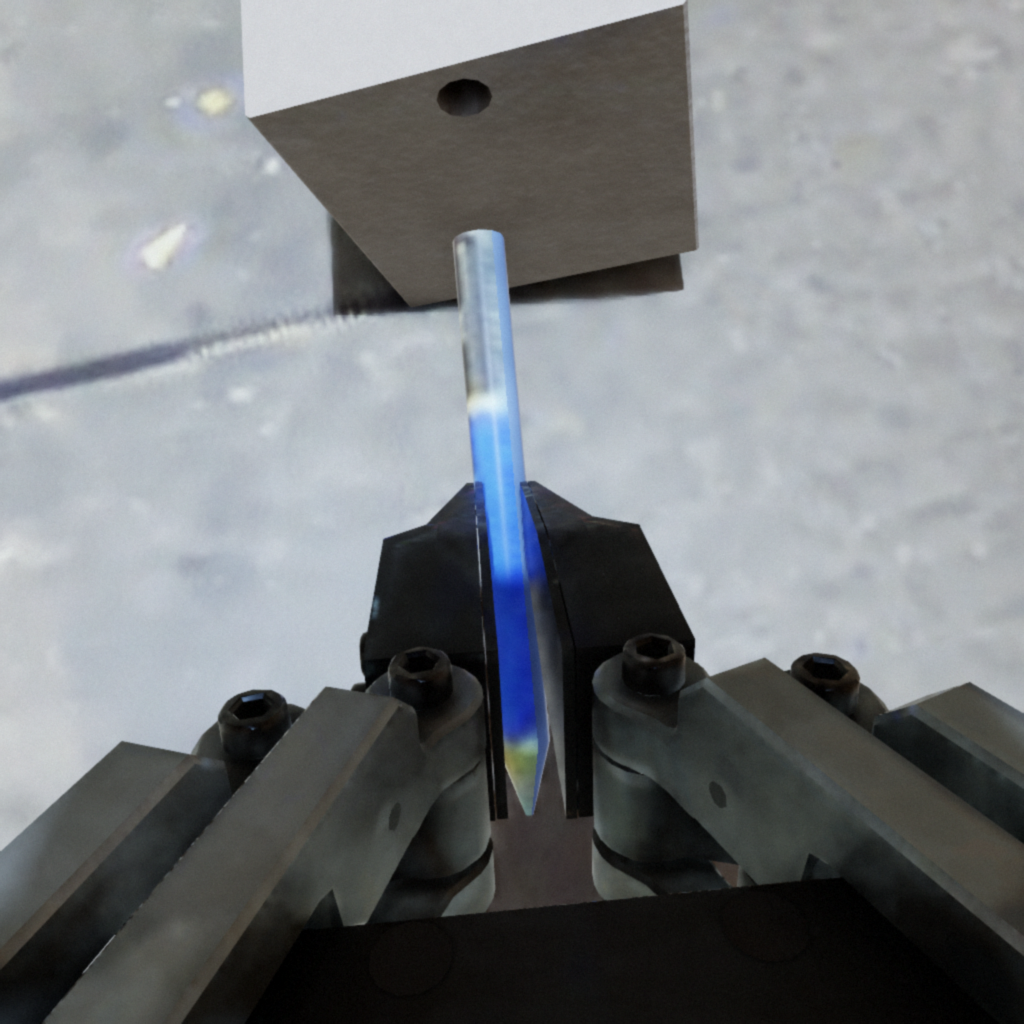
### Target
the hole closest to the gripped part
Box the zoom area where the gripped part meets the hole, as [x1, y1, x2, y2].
[190, 0, 700, 510]
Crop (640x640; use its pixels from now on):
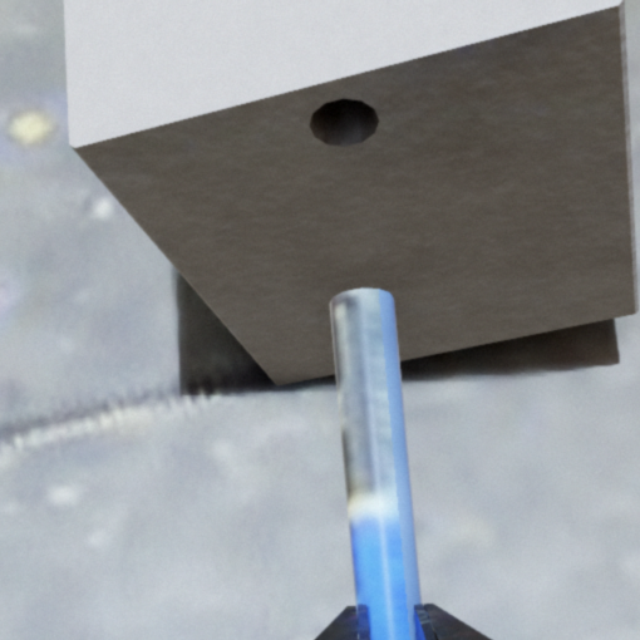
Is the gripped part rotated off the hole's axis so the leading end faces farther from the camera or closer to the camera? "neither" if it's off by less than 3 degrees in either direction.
closer
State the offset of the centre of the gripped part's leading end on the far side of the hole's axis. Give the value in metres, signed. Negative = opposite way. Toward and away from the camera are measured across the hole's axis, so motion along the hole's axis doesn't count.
0.0018
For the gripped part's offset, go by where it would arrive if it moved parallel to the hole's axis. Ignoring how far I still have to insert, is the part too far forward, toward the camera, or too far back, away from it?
It's too far back.
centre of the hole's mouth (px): (344, 123)
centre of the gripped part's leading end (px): (361, 301)
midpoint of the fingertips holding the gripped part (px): (389, 621)
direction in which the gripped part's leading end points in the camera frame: [-0.09, -0.99, 0.07]
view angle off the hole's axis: 52 degrees
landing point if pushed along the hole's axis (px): (345, 132)
